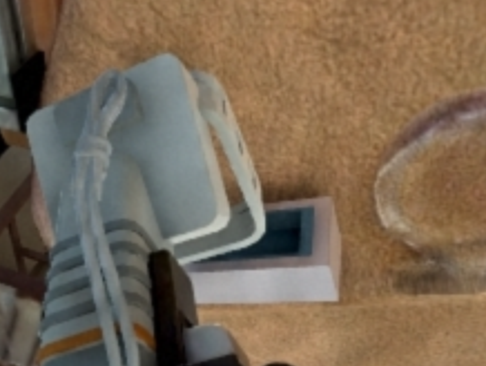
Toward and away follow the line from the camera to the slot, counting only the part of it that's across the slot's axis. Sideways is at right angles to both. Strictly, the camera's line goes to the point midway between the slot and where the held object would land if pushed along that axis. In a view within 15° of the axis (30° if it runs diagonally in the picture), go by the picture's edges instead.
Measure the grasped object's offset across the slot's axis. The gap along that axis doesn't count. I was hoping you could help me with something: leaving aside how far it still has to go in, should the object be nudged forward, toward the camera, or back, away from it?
back

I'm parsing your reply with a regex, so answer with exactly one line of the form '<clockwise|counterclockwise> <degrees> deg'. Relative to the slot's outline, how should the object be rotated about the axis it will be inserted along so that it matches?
clockwise 13 deg

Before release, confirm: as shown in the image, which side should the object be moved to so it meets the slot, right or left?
Right

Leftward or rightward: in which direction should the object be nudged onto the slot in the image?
Rightward

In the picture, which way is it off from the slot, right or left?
left

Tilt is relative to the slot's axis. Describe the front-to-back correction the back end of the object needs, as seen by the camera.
Leaning toward the camera
